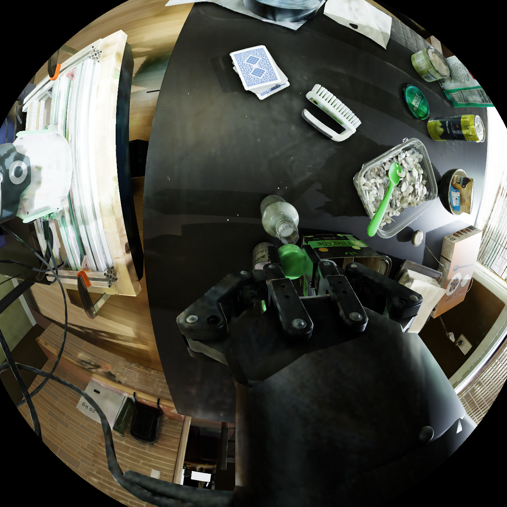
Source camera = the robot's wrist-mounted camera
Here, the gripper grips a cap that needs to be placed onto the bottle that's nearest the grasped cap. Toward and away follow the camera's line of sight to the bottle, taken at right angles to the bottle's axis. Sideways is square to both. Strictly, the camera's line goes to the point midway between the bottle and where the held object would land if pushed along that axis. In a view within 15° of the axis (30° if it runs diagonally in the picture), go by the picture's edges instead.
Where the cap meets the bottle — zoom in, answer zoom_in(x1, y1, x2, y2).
zoom_in(230, 190, 330, 290)
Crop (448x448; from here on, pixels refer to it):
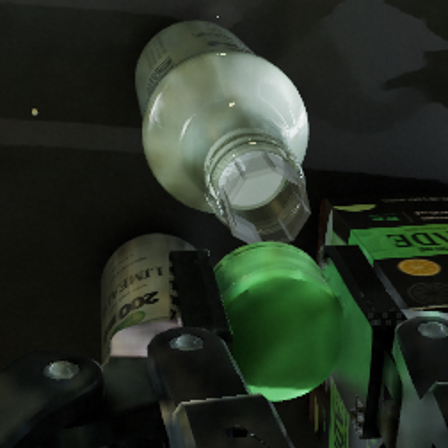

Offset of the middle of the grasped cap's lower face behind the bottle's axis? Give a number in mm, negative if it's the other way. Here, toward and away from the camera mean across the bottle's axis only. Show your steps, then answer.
Leading end at (263, 300), bottle at (268, 208)
Gap along the axis ≈ 34.0 mm
Pushed straight on, it lands at (237, 237)
Its miss has a component of 12.2 px away from the viewer
Scale that way ≈ 4.04 px/mm
Offset = 12.2 / 4.04 = 3.0 mm
Final answer: 3.0

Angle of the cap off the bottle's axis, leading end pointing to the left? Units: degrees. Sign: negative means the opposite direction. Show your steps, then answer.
Leading end at (263, 300)
10 mm back along its center line: (273, 323)
If it were straight, that would be at (273, 324)
The difference has a component of 0.2 px to the left
At about 5.41 px/mm, that's 0.2 / 5.41 = 0.0 mm
Its tail end leans asin(0.0 / 10) = 0° that way
Final answer: 0

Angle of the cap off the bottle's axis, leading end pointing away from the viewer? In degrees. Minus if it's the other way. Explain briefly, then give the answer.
If it were straight, the cap would be seen about 28° from end-on
It's seen about 27° from end-on
Its tail end leans 28 - 27 = 1° toward the viewer, so its leading end points away from the viewer
Final answer: 1
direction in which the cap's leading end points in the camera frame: [-0.01, -0.41, 0.91]
